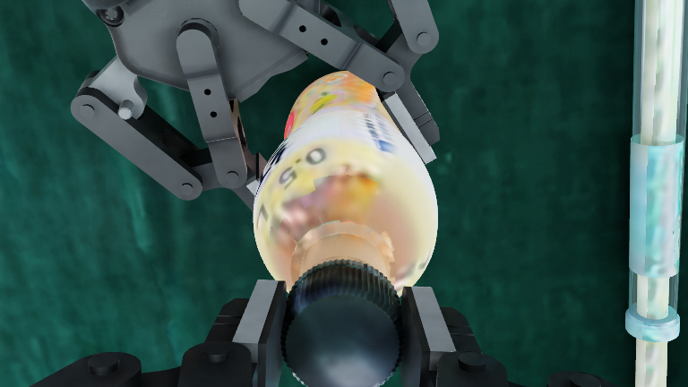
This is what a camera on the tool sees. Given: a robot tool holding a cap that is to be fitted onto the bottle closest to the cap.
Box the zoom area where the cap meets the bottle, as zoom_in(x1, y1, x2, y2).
zoom_in(240, 227, 400, 387)
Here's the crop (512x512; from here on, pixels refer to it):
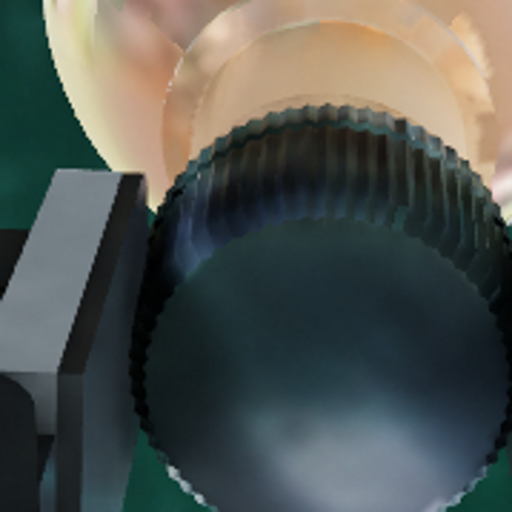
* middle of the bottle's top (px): (327, 227)
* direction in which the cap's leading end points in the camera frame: [0.01, -0.28, 0.96]
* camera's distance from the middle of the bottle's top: 17.2 cm
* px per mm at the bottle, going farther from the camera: 10.5
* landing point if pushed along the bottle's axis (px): (330, 230)

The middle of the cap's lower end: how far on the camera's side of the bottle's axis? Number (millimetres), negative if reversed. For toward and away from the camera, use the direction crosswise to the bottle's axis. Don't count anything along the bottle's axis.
0

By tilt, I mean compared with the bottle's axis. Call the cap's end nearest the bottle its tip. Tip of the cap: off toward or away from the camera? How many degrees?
Away, 3°
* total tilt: 3°
